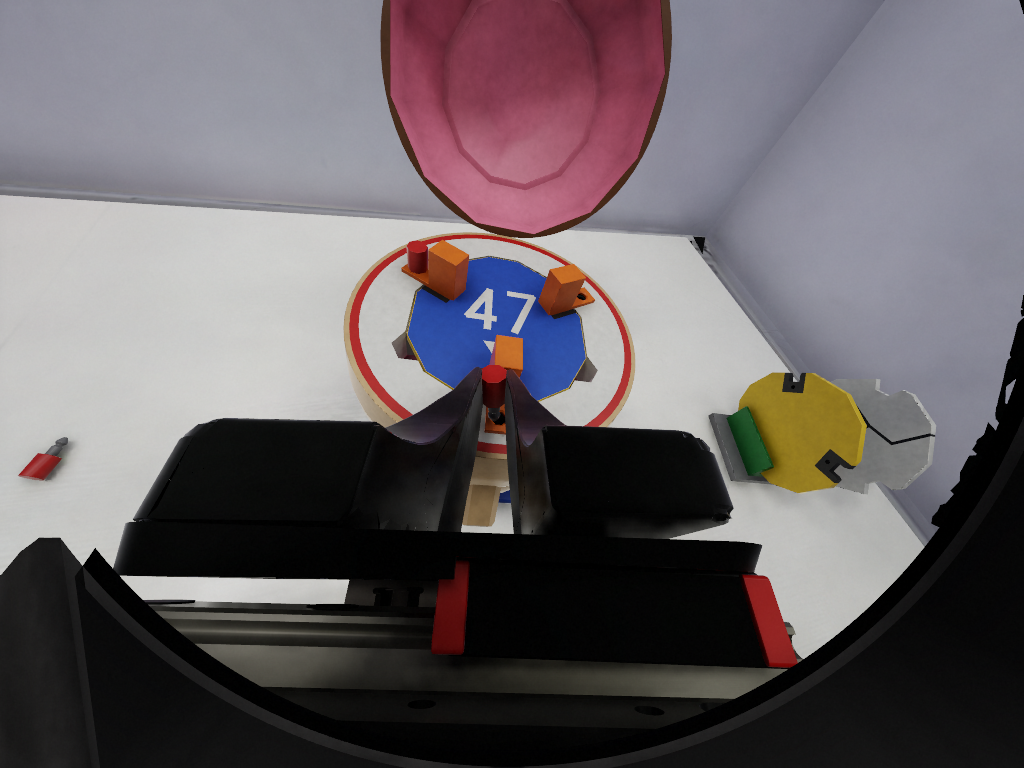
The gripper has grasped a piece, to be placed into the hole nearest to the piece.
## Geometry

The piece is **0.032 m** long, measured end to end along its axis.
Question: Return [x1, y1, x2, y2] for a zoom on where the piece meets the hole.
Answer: [440, 370, 540, 470]
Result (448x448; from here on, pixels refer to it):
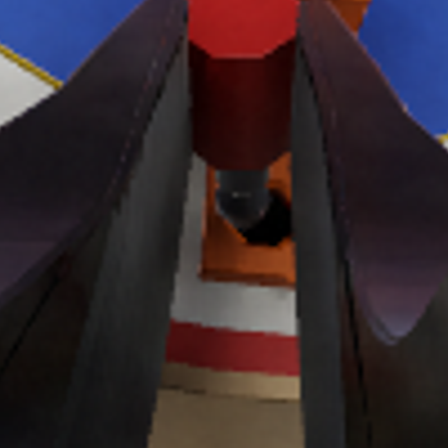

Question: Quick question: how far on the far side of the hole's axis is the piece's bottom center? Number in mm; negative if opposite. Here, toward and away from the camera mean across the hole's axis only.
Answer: -4.0

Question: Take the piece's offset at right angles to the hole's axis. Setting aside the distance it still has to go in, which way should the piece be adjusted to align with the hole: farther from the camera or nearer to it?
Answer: Farther

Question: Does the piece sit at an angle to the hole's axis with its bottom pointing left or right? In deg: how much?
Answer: 14° right

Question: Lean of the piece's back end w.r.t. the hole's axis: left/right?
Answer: Left

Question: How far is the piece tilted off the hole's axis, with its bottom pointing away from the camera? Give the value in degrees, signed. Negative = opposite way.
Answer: -11

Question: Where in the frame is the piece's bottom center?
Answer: [242, 223]

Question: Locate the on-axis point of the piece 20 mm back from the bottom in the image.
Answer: [240, 97]

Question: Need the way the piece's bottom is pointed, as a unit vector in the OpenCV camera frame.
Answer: [-0.03, 0.73, 0.68]

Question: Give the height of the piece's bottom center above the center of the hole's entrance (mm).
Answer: 3.3

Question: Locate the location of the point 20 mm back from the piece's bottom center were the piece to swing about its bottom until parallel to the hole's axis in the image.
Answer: [274, 137]

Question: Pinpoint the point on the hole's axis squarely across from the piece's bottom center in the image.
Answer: [269, 200]

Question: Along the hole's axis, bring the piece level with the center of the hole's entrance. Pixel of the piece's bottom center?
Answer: [238, 236]

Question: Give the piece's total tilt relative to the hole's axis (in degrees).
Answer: 17
